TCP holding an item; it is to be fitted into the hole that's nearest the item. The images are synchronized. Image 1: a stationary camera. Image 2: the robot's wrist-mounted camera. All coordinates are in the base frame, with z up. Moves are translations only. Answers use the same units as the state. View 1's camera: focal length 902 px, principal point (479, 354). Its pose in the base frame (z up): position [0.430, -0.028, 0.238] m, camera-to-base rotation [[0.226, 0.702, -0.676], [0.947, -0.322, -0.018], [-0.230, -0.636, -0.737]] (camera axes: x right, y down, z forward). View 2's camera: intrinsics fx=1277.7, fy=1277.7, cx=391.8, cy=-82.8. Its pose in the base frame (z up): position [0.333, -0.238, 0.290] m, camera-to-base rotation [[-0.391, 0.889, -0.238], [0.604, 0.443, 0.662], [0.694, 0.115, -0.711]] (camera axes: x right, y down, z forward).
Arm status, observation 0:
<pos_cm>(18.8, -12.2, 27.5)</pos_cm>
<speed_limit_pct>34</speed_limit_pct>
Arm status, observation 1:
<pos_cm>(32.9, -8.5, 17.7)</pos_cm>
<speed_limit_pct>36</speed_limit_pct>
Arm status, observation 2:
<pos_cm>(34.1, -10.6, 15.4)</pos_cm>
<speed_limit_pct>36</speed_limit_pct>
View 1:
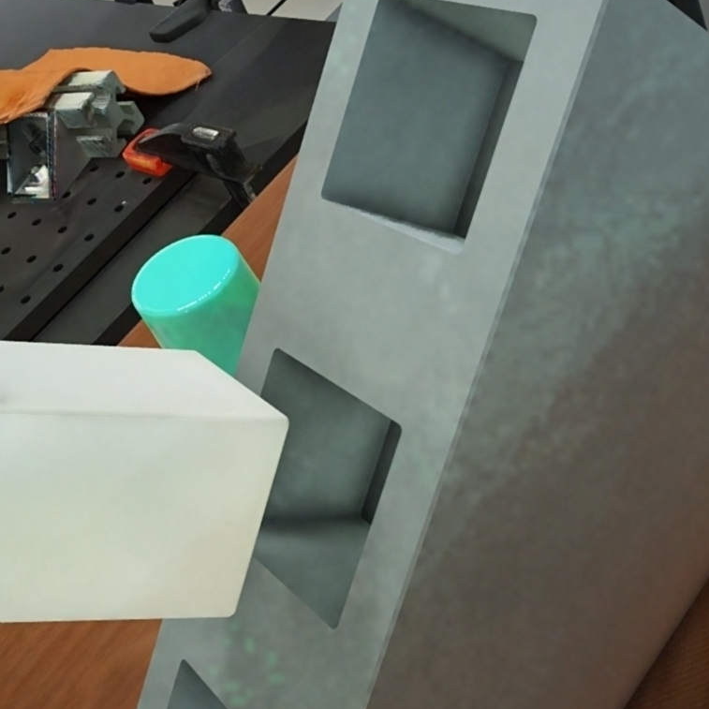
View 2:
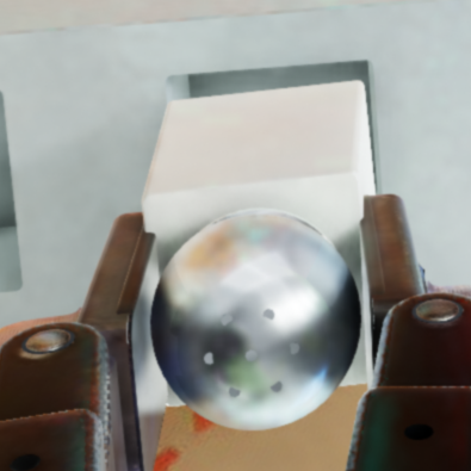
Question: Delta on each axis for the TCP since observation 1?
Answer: (1.2, -2.1, -2.3)

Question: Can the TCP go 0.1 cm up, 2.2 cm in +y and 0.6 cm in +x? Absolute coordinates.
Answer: (34.7, -8.4, 15.5)
